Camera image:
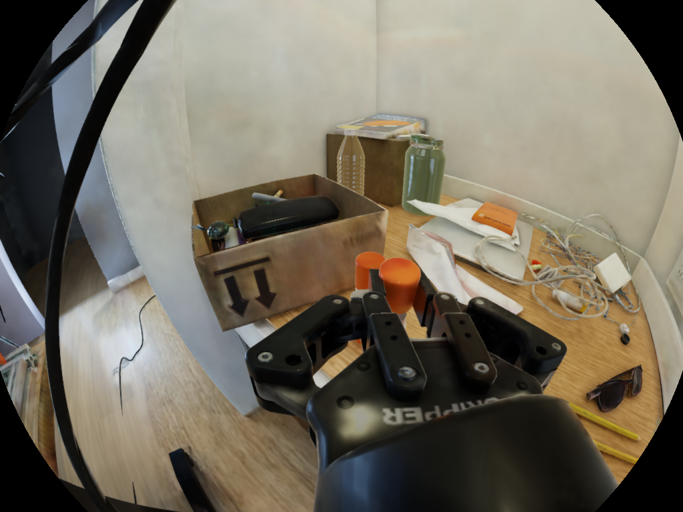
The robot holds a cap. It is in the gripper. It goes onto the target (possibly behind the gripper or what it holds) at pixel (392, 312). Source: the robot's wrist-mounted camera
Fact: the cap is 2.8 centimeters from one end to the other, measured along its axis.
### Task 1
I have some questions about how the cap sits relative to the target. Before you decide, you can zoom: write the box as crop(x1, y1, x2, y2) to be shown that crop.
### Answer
crop(340, 260, 450, 370)
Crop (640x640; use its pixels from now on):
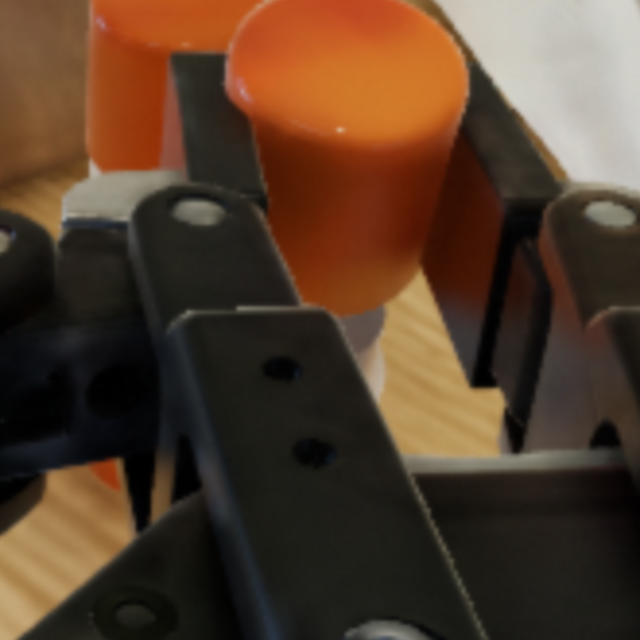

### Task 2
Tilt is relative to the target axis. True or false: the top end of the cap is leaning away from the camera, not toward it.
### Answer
False

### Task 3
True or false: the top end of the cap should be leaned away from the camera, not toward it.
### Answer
True

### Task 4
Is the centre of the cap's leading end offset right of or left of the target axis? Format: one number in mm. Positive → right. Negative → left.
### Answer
0

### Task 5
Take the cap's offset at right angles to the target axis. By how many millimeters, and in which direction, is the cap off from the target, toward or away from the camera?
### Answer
5 mm toward the camera
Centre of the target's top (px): (305, 303)
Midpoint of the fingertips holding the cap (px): (319, 132)
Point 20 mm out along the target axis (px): (326, 187)
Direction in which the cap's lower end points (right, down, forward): [0.00, 0.79, 0.62]
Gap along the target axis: 17 mm
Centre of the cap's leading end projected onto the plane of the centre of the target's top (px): (298, 328)
